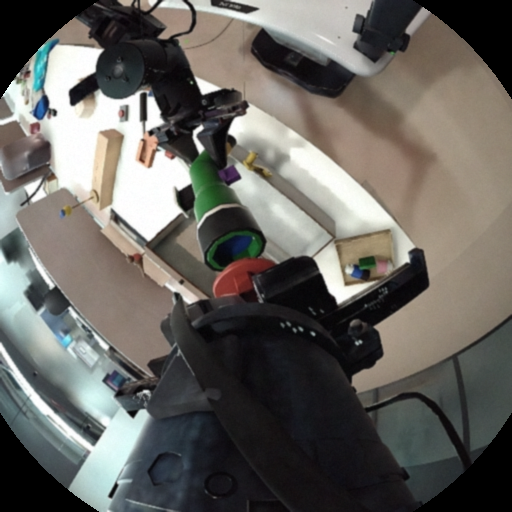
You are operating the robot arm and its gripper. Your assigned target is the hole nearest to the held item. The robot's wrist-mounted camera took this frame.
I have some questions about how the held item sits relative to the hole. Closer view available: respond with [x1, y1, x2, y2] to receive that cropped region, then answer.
[170, 210, 290, 330]
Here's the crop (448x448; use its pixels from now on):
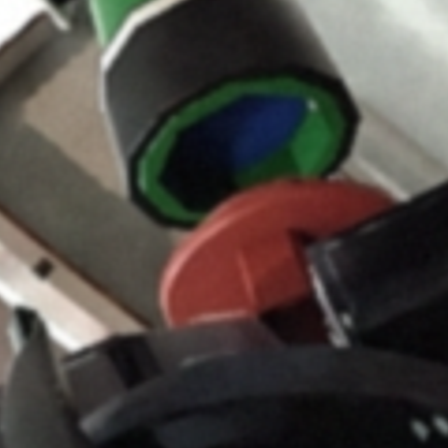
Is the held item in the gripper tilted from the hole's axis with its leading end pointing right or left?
right
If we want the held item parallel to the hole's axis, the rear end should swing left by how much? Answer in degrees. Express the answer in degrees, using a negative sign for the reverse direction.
-3
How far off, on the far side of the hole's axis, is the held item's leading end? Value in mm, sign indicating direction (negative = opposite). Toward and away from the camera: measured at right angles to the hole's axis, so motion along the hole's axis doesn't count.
-1
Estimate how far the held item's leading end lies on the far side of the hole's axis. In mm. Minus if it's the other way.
-1
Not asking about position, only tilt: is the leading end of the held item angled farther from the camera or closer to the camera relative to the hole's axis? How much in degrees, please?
8° farther
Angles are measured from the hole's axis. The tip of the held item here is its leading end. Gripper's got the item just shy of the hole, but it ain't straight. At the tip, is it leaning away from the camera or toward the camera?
Away
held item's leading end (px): (278, 238)
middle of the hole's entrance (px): (246, 158)
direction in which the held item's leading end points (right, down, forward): [-0.30, -0.68, 0.67]
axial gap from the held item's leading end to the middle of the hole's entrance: 25 mm
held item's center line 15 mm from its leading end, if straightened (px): (301, 292)
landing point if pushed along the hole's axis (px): (244, 157)
